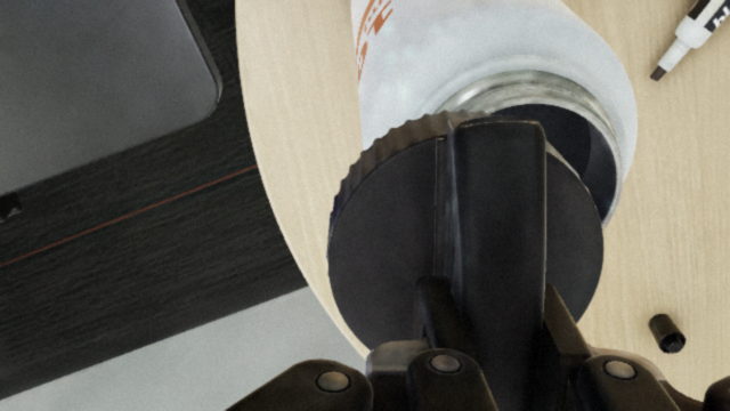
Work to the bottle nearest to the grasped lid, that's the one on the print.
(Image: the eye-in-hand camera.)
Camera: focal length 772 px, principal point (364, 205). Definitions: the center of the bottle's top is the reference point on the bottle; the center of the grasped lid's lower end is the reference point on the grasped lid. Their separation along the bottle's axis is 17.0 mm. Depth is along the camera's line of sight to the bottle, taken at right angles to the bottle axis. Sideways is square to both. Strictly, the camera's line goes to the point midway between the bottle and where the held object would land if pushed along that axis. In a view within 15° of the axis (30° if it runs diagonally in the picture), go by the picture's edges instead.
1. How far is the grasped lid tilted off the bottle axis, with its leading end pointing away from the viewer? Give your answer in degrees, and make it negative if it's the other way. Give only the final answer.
6
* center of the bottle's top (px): (524, 192)
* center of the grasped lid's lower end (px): (454, 229)
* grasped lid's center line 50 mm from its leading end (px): (486, 326)
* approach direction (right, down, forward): [-0.04, -0.47, 0.88]
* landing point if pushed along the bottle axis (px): (446, 200)
